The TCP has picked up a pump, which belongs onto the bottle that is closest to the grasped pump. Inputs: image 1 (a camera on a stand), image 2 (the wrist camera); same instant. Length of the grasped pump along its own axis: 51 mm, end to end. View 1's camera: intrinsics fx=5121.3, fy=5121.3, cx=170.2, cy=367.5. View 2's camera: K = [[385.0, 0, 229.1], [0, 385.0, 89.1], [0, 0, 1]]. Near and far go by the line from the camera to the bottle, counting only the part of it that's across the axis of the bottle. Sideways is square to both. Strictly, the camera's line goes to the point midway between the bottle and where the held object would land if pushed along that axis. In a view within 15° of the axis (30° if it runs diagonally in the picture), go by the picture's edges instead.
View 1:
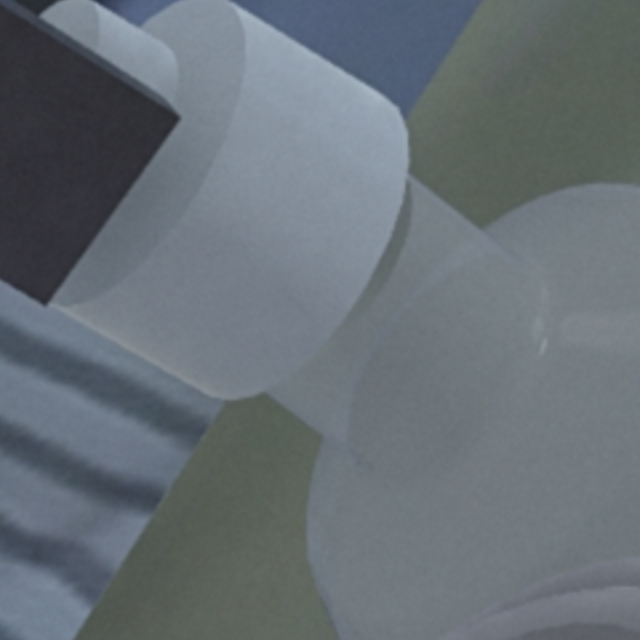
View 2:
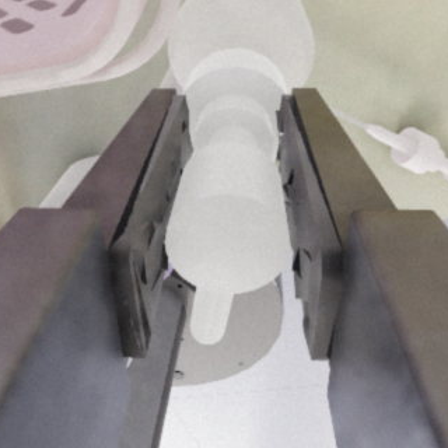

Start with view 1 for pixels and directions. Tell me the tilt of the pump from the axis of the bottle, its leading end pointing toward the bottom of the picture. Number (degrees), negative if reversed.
-4
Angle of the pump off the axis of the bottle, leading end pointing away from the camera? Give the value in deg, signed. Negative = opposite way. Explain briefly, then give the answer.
Leading end at [300, 248]
10 mm back along its center line: [196, 181]
If it were straight, that would be at [203, 174]
The difference has a component of 1.6 px further from the camera
At about 6.64 px/mm, that's 1.6 / 6.64 = 0.2 mm
Its rear end leans asin(0.2 / 10) = 1° that way, so its leading end points nearer to the camera
=> -1
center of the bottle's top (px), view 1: [441, 364]
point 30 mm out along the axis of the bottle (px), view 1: [154, 145]
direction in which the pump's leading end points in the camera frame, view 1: [0.75, 0.47, 0.46]
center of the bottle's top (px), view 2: [238, 69]
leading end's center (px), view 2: [236, 96]
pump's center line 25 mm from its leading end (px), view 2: [232, 150]
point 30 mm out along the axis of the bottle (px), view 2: [232, 126]
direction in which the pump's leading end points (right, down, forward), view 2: [0.05, -0.38, 0.92]
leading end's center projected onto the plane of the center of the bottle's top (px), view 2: [238, 71]
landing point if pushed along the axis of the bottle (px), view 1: [445, 359]
